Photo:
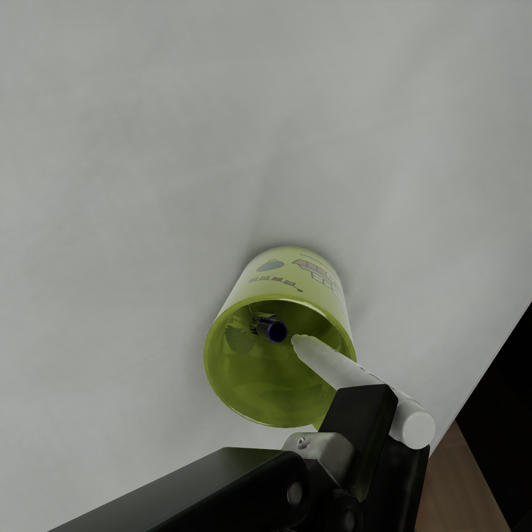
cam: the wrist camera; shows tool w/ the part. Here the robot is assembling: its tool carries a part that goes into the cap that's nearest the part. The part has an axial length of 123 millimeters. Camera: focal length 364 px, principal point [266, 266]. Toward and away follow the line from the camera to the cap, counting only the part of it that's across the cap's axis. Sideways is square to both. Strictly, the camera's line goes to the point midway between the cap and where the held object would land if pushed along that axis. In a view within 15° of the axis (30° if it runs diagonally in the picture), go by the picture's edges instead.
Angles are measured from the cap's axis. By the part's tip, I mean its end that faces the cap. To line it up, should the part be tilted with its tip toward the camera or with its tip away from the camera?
Tilt it 5° with its tip toward the camera.
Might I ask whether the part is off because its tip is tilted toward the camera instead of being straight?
No
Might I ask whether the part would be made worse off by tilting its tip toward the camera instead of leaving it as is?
No
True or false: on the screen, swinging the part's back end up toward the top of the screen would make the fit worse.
False
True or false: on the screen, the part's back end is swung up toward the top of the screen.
False
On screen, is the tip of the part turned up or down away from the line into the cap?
up
